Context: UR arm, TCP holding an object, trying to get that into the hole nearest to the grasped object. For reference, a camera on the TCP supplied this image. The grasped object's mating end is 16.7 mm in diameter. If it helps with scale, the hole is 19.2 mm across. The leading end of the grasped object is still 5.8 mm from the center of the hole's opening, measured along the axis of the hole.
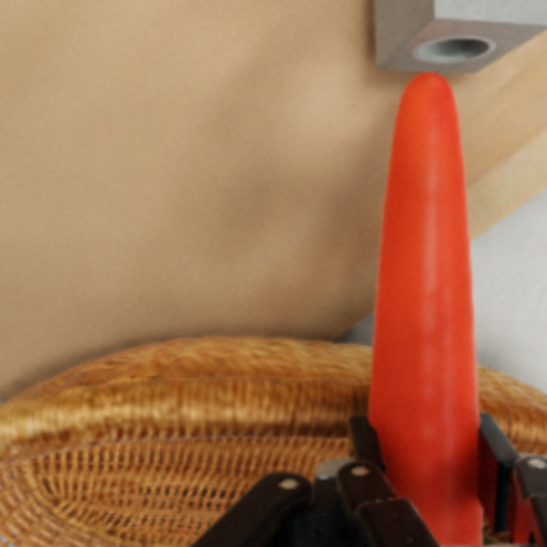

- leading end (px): x=427, y=72
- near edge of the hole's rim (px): x=454, y=39
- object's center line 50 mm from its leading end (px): x=428, y=254
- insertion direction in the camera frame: [-0.03, -0.99, -0.14]
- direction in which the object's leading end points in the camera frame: [-0.05, -0.96, -0.26]
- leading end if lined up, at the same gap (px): x=453, y=72
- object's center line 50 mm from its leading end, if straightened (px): x=428, y=255
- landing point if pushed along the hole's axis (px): x=427, y=49
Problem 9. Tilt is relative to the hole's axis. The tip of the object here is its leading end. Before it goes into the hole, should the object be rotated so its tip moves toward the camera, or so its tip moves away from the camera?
It should be rotated so its tip moves away from the camera.
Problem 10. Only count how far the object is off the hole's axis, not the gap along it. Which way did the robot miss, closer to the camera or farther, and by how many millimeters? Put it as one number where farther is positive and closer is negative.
-2.8 mm
